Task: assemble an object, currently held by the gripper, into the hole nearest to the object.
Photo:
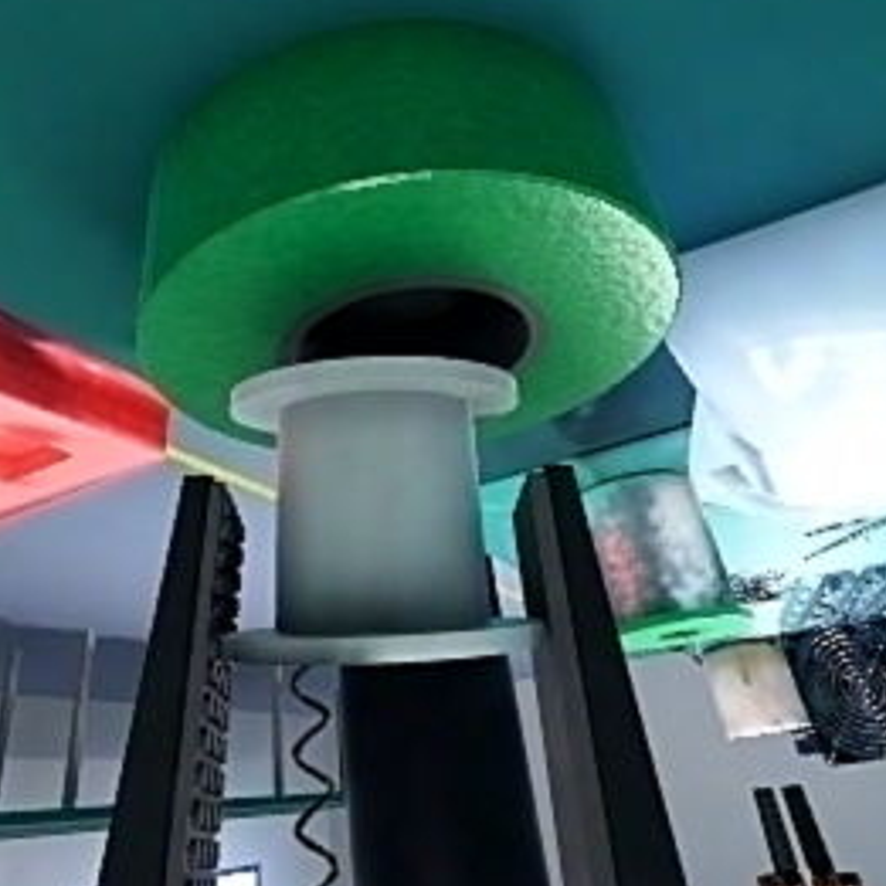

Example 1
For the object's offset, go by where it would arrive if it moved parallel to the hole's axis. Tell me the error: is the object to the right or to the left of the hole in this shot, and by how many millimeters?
To the left, 8.5 millimeters

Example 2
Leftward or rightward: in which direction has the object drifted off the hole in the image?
Leftward

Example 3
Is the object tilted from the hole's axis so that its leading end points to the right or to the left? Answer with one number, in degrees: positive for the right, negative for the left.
4

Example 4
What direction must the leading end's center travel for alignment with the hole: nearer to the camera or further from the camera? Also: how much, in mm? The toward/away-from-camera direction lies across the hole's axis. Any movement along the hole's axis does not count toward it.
further, 22.9 mm

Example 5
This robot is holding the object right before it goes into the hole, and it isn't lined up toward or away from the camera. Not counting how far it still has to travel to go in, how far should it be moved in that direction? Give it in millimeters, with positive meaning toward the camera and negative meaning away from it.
-22.9 mm

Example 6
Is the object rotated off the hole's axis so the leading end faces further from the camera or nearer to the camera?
nearer

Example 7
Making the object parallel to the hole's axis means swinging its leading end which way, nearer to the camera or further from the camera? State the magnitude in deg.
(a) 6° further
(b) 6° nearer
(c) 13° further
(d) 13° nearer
c

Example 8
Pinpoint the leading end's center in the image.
(374, 395)

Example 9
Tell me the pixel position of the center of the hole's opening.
(412, 353)

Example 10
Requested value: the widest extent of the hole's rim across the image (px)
238 px

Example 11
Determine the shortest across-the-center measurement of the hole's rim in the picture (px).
116 px

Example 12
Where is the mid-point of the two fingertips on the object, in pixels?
(378, 484)

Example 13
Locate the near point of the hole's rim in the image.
(407, 288)

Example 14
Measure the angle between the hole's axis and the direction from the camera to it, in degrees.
61°

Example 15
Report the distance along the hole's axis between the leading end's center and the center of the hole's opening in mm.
19.7 mm

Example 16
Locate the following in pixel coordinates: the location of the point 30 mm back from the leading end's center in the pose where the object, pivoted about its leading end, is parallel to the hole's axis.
(393, 573)

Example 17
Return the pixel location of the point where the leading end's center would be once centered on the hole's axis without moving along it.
(425, 440)

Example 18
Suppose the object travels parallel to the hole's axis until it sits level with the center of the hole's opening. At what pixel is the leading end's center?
(364, 301)
